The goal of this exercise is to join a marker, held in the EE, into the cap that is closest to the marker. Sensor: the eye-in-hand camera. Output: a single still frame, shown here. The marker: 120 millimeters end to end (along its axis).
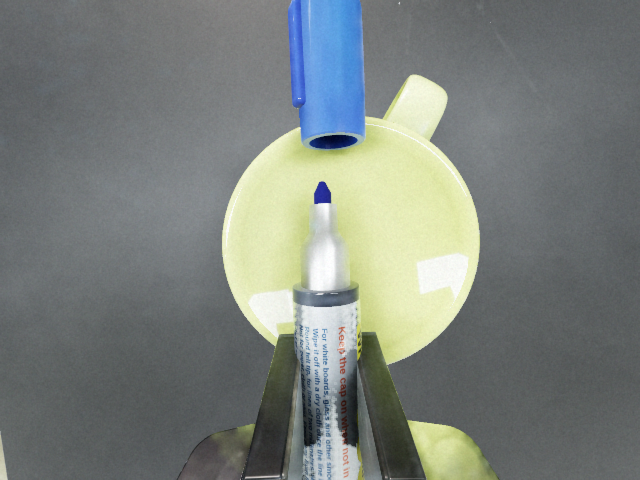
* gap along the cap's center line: 10.7 mm
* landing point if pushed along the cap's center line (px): [319, 138]
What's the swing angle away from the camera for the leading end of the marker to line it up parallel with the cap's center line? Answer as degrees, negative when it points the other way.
-3
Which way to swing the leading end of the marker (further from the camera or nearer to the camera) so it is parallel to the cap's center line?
nearer
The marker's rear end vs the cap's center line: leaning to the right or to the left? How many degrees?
left, 1°
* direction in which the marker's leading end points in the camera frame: [-0.04, -1.00, -0.04]
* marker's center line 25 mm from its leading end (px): [325, 275]
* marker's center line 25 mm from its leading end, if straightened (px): [326, 274]
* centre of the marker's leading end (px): [322, 180]
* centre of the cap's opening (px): [333, 142]
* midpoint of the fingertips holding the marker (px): [328, 359]
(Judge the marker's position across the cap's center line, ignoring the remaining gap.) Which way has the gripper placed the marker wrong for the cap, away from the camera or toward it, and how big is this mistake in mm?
Toward the camera, 4.2 mm.
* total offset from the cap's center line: 5.5 mm
